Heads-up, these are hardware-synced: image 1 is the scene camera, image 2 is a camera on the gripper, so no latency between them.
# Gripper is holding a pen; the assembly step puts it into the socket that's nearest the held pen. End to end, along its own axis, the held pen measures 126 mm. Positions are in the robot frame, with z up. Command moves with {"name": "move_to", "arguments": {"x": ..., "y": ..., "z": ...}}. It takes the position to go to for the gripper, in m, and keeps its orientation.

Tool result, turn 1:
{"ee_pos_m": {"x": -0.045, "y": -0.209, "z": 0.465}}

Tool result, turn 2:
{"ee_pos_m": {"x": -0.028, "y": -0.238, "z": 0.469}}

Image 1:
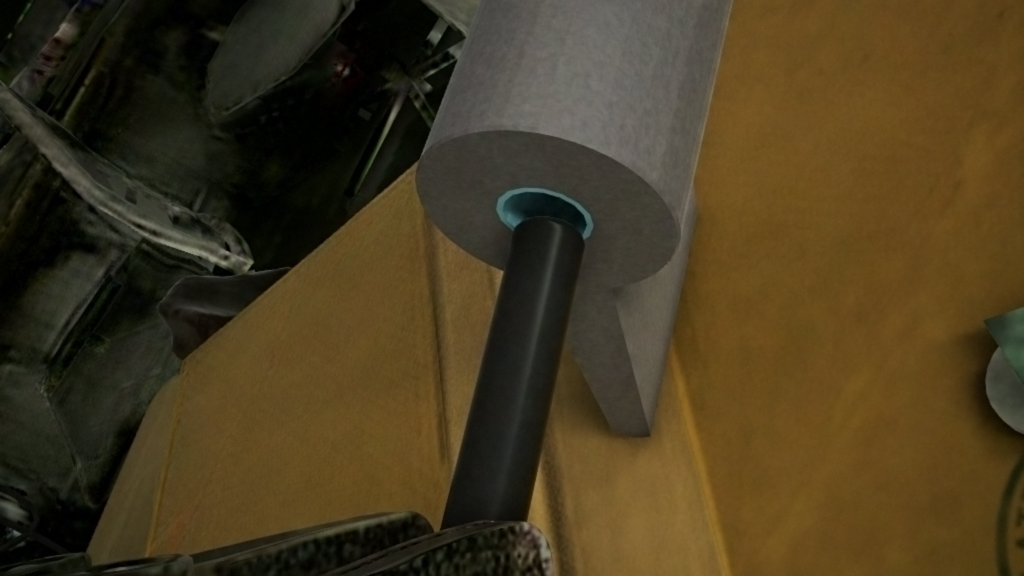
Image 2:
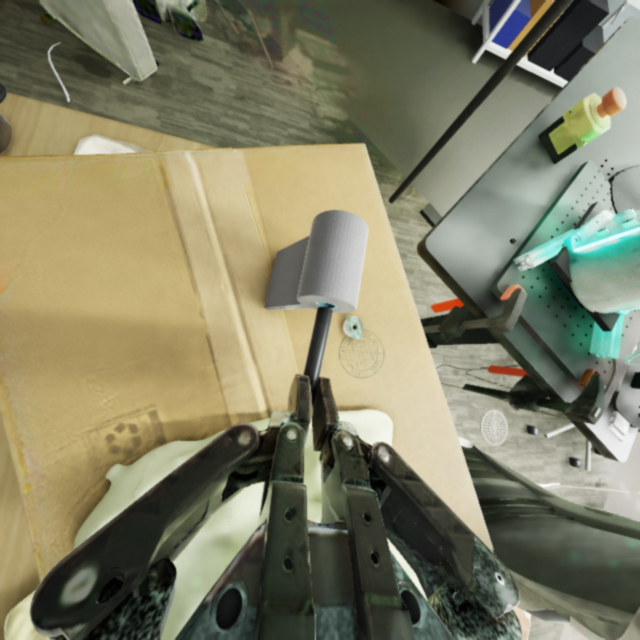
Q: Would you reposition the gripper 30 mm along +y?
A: {"name": "move_to", "arguments": {"x": -0.028, "y": -0.208, "z": 0.469}}
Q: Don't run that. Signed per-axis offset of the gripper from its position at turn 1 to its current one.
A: {"x": 0.017, "y": -0.029, "z": 0.004}
